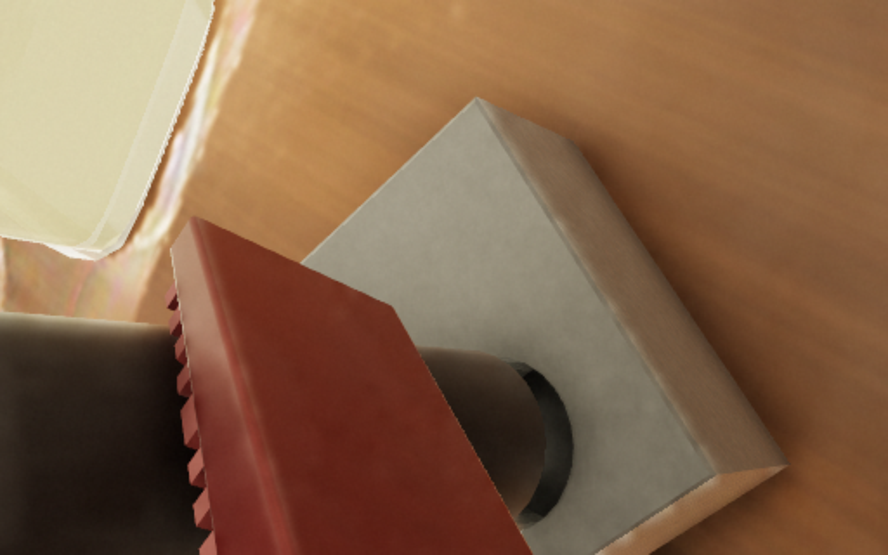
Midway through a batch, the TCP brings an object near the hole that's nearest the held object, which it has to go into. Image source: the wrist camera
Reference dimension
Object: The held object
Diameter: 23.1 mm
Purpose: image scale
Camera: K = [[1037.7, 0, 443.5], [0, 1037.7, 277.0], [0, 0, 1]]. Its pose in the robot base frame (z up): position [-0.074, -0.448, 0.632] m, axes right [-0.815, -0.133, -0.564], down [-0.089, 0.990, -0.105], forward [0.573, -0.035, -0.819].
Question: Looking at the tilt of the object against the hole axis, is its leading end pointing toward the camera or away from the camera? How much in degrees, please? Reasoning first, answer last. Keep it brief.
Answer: Leading end at (470, 441)
50 mm back along its center line: (167, 457)
If it were straight, that would be at (161, 454)
The difference has a component of 5.9 px toward the camera
At about 7.73 px/mm, that's 5.9 / 7.73 = 0.8 mm
Its back end leans asin(0.8 / 50) = 1° that way, so its leading end points away from the camera
Answer: away, 1°

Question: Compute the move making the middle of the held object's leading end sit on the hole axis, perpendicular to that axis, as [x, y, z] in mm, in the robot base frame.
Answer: [2.0, 1.1, 0.0]

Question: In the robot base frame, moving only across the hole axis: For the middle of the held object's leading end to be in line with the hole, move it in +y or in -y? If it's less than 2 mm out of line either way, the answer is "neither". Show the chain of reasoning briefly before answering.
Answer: Move down in the image ≈ 0.6 mm, along [-0.22, 0.98, 0.00]
Move away from the camera ≈ 2.2 mm, along [0.98, 0.22, 0.00]
y: 0.6 × 0.98 + 2.2 × 0.22 = 1.1 mm
Answer: neither

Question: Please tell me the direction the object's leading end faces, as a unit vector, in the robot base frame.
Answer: [0.02, 0.00, -1.00]

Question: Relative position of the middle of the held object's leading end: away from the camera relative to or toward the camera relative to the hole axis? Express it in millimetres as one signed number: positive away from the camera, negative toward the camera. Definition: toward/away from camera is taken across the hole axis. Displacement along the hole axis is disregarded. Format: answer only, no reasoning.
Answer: -2.2

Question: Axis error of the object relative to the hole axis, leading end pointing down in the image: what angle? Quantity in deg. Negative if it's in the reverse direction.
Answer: 0

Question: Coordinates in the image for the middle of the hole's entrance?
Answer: (494, 444)

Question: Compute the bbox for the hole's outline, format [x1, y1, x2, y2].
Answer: [423, 356, 573, 534]

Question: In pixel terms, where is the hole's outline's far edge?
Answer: (423, 448)

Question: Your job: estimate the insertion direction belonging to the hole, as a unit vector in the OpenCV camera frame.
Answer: [0.56, 0.11, 0.82]

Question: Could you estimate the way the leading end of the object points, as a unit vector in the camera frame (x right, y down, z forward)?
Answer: [0.55, 0.10, 0.83]

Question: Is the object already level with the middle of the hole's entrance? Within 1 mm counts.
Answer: no

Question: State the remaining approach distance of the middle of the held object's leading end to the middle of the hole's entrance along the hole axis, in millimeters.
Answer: 9.3 mm

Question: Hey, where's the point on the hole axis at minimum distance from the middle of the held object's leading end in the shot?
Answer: (456, 446)

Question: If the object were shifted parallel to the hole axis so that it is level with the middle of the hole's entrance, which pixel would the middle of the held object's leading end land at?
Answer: (508, 439)
